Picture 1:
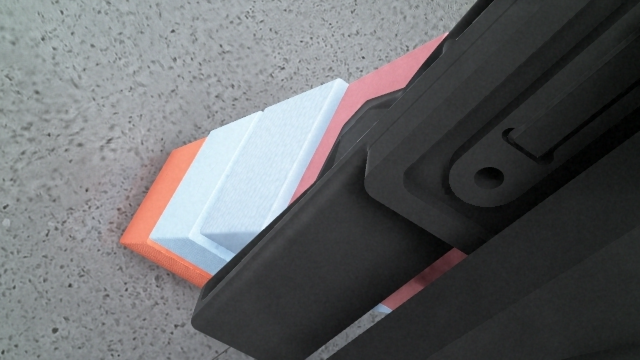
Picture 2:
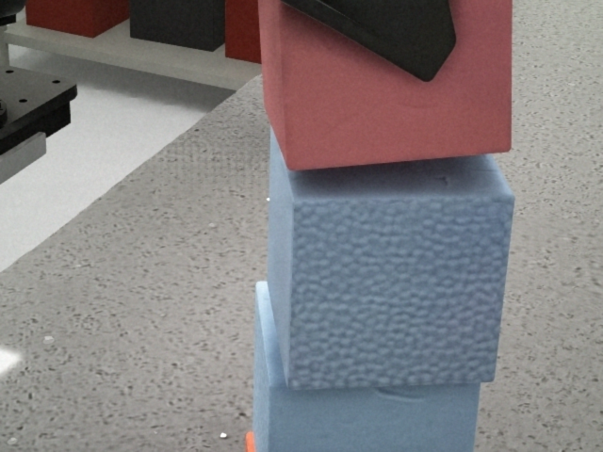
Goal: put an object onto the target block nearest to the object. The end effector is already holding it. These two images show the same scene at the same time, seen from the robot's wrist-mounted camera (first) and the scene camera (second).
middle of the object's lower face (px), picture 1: (382, 203)
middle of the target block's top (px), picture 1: (371, 197)
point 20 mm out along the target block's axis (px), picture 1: (410, 193)
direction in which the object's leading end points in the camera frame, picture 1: [-0.37, 0.08, 0.93]
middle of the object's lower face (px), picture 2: (380, 129)
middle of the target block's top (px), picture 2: (386, 149)
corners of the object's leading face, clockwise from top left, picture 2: (263, 109), (460, 92), (512, 153), (287, 172)
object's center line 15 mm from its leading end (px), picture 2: (379, 73)
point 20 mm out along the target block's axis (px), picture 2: (390, 77)
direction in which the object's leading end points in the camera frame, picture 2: [0.05, 0.93, 0.36]
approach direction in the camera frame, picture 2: [-0.03, 0.89, 0.46]
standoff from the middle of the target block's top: 6.1 mm
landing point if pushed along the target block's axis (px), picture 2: (379, 151)
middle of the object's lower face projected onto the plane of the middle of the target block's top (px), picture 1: (371, 204)
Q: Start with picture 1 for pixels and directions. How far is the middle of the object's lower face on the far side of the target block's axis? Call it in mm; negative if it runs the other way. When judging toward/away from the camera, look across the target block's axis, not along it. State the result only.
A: -0.3
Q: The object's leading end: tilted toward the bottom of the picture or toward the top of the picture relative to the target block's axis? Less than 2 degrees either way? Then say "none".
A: none
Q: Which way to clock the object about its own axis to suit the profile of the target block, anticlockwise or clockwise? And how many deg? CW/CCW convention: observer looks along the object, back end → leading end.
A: clockwise, 1 degree
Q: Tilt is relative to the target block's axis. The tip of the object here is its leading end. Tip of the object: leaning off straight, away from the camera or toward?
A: Away
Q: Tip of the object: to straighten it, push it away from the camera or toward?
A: Toward
